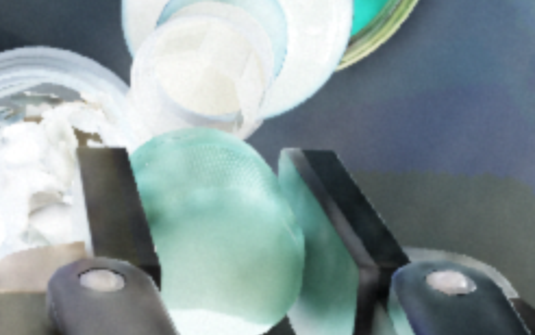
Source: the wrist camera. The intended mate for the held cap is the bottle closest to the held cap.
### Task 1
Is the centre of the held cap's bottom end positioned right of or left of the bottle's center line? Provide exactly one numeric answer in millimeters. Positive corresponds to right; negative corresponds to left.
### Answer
5.8
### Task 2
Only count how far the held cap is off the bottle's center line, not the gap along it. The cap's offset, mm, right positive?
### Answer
5.8 mm
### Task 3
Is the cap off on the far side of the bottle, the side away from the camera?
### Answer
Yes
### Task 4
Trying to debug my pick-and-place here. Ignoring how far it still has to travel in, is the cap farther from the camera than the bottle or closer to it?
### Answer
Farther
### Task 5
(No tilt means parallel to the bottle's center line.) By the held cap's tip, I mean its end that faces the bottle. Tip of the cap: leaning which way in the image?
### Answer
Left
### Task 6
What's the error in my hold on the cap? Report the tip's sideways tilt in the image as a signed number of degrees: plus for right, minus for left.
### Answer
-18°
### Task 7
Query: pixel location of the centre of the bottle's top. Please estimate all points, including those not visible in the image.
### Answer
[187, 111]
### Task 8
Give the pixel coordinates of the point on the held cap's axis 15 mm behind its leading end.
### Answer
[208, 251]
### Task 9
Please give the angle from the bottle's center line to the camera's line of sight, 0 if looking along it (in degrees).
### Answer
20
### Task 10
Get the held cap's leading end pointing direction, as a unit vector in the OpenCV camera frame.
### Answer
[-0.01, -0.37, 0.93]
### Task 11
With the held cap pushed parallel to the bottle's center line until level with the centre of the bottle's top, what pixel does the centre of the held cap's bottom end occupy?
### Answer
[203, 167]
